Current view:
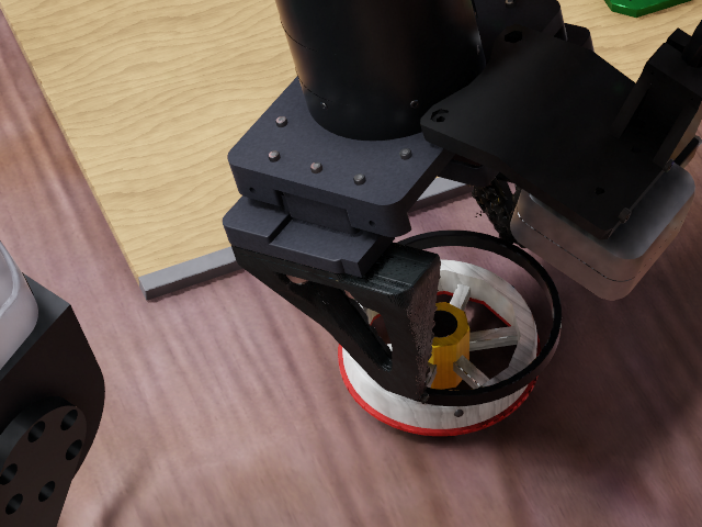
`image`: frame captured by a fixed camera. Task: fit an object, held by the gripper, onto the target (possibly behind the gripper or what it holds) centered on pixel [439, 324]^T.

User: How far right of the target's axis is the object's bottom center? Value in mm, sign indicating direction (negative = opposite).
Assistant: 5

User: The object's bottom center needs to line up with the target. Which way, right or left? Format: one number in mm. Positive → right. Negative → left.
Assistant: -5
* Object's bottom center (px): x=453, y=321
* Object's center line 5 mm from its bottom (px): x=454, y=312
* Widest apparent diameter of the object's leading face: 214 px
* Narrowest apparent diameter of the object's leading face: 165 px
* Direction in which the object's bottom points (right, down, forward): [0.02, 0.65, 0.76]
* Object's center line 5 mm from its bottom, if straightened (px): x=454, y=312
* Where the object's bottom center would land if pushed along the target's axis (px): x=453, y=324
